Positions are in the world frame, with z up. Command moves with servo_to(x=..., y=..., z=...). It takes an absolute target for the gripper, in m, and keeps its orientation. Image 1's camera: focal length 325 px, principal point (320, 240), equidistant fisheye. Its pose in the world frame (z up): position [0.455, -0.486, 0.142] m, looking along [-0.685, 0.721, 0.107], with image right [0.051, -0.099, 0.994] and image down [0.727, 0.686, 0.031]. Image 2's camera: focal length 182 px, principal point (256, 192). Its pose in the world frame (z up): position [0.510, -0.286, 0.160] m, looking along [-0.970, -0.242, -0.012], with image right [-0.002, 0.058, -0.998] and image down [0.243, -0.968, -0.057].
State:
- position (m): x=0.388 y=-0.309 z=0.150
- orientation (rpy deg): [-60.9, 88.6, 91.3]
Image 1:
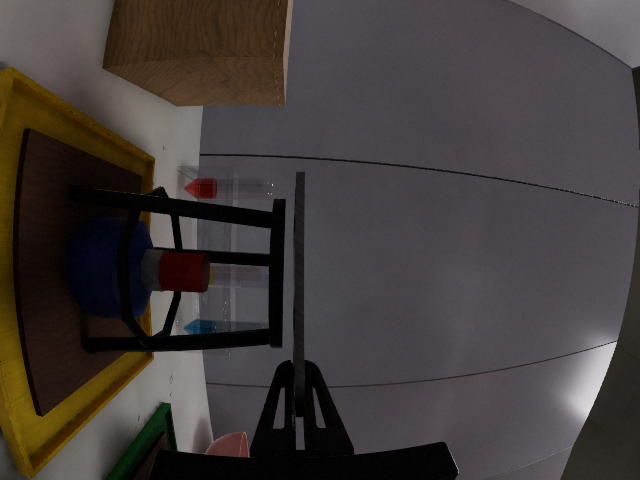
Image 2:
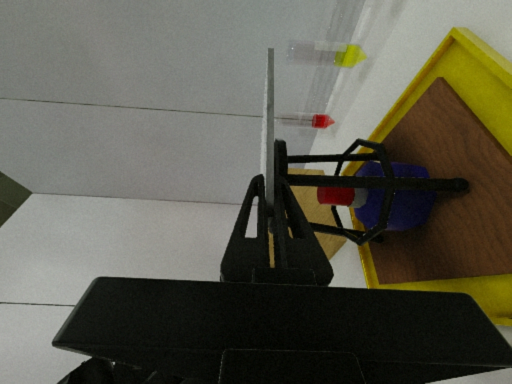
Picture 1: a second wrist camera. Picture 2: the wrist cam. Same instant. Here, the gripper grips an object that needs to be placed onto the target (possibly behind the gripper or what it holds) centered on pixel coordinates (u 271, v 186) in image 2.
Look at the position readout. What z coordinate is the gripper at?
0.150 m
